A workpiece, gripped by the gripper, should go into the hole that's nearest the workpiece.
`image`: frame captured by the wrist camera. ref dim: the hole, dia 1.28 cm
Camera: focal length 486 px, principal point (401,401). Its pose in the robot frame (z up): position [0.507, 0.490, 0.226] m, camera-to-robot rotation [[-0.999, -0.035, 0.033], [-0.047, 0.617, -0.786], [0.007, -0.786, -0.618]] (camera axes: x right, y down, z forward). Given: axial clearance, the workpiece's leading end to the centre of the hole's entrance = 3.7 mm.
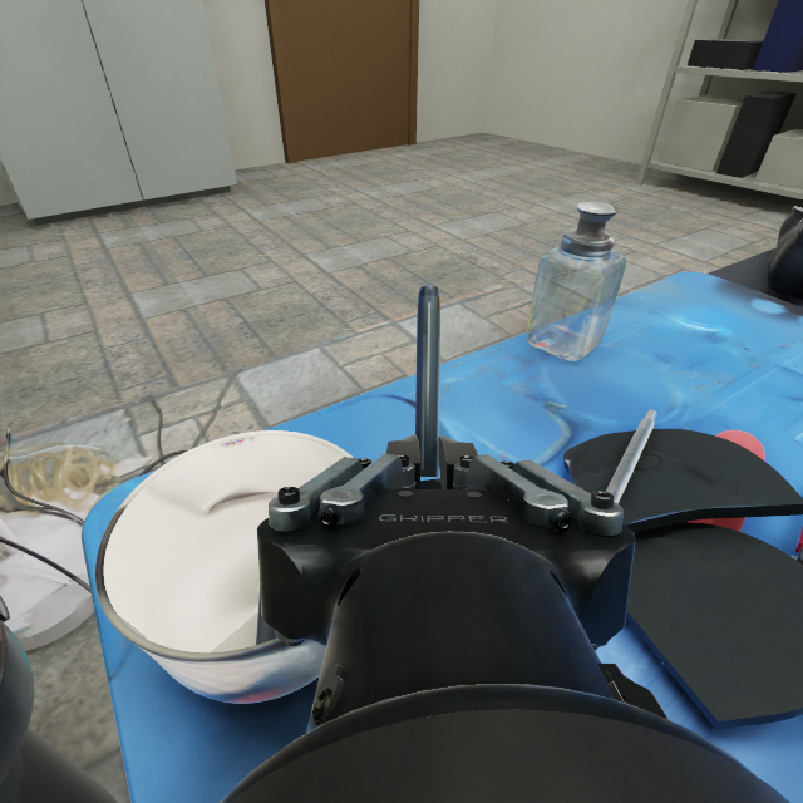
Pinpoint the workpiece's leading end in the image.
(426,476)

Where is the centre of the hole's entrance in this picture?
(442,486)

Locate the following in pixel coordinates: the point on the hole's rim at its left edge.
(428,487)

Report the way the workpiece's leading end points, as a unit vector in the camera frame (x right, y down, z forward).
[-0.02, 0.99, -0.10]

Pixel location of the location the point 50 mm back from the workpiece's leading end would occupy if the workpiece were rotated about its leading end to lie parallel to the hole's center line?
(414,371)

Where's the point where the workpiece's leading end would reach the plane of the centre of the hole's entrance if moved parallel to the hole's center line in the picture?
(427,483)

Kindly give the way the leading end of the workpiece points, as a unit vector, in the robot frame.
[-0.02, 0.69, -0.72]

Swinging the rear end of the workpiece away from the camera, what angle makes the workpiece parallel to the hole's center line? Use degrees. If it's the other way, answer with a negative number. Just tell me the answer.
-18

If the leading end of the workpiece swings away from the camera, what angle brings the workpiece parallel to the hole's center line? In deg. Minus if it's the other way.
18

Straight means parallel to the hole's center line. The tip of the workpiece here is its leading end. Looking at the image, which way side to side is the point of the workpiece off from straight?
Left

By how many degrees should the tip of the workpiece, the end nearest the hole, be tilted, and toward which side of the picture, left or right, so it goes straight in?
7° to the right

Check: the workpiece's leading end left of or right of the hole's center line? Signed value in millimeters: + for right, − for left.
-6.8

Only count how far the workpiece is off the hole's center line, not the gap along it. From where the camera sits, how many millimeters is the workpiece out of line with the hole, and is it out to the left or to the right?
6.8 mm, to the left

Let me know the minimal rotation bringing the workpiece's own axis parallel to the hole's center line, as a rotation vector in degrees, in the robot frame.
[-18, 5, 6]

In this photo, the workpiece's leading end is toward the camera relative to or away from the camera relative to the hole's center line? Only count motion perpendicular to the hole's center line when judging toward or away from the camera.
Away

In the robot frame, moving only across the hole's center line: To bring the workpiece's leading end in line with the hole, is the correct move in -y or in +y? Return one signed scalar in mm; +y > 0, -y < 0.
4.5

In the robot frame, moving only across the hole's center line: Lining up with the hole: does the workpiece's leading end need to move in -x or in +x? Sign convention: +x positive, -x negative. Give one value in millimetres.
-6.8
